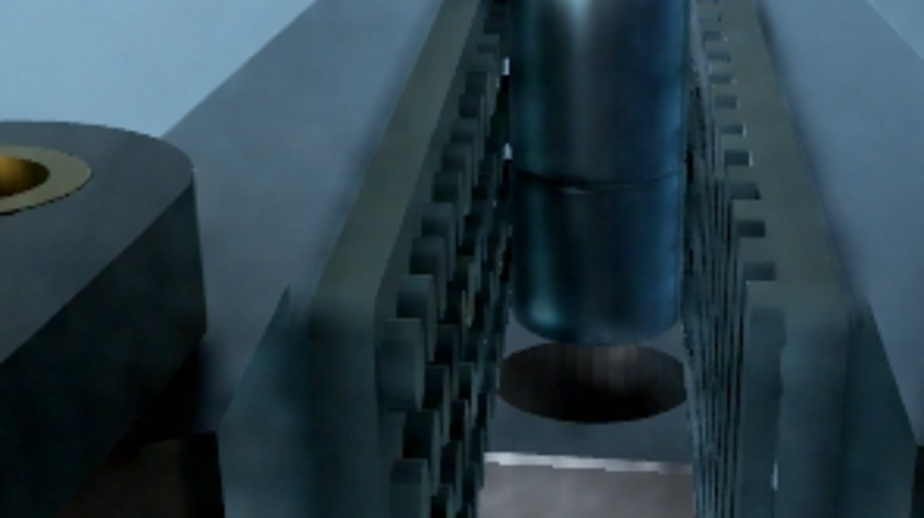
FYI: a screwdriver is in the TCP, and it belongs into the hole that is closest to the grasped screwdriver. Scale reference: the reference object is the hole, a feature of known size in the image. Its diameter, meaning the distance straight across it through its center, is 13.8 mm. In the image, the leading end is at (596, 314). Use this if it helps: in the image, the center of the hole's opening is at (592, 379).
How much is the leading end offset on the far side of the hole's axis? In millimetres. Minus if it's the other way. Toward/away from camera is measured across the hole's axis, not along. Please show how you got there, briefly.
Leading end at (596, 314), hole at (592, 379)
Gap along the axis ≈ 6.0 mm
Pushed straight in, it lands at (594, 399)
Its miss has a component of 19.9 px to the near side
Scale that way ≈ 6.21 px/mm
Offset = 19.9 / 6.21 = 3.2 mm
So: -3.2
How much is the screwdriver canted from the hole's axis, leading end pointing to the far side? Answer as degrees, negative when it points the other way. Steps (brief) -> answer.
Leading end at (596, 314)
10 mm back along its center line: (597, 164)
If it were straight, that would be at (599, 164)
The difference has a component of 0.2 px to the near side
At about 4.9 px/mm, that's 0.2 / 4.9 = 0.0 mm
Its back end leans asin(0.0 / 10) = 0° that way
So: 0
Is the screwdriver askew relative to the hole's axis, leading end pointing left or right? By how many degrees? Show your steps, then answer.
Leading end at (596, 314)
10 mm back along its center line: (597, 164)
If it were straight, that would be at (599, 164)
The difference has a component of 1.6 px left
At about 16.17 px/mm, that's 1.6 / 16.17 = 0.1 mm
Its back end leans asin(0.1 / 10) = 1° that way, so its leading end points right
So: 1° right
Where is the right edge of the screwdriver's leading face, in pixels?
(680, 315)
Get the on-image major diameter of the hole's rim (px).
204
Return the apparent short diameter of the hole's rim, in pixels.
84
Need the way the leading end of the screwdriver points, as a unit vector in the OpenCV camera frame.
[-0.02, 0.87, 0.49]
